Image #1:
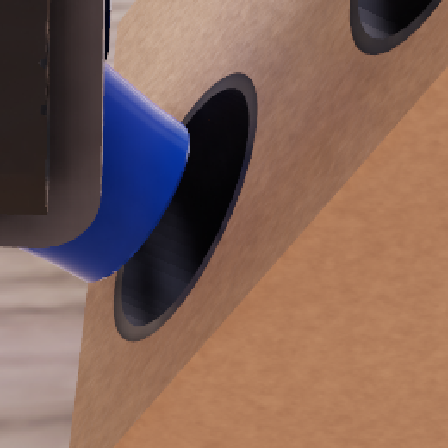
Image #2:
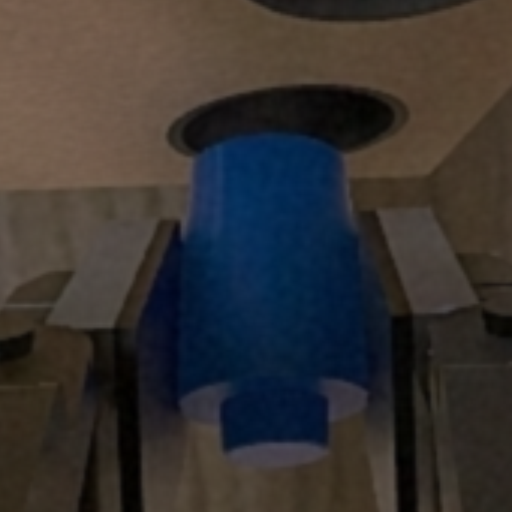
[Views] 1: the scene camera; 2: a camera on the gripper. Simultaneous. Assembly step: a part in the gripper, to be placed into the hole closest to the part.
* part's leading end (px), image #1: (136, 204)
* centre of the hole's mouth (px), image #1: (184, 206)
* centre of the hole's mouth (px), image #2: (288, 128)
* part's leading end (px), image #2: (268, 165)
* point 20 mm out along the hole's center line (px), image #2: (308, 332)
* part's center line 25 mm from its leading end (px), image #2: (274, 418)
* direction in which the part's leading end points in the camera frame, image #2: [-0.06, -0.85, 0.52]
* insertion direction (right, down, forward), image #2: [-0.11, -0.91, 0.40]
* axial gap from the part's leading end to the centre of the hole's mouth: 2.7 mm
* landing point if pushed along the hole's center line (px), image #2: (266, 139)
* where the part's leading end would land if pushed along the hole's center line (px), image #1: (165, 216)

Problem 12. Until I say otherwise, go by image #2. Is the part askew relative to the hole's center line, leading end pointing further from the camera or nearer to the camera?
further

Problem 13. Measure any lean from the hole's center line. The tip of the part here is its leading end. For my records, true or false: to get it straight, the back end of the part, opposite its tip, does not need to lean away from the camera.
False

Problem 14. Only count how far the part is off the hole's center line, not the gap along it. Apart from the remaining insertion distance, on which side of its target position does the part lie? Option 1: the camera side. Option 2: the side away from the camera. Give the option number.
2

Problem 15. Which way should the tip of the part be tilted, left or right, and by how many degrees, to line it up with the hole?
Left, 3 degrees

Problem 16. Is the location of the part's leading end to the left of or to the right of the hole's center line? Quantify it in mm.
left, 2.3 mm

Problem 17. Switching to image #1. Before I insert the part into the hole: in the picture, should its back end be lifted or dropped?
Dropped

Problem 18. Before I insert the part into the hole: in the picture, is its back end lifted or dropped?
Lifted
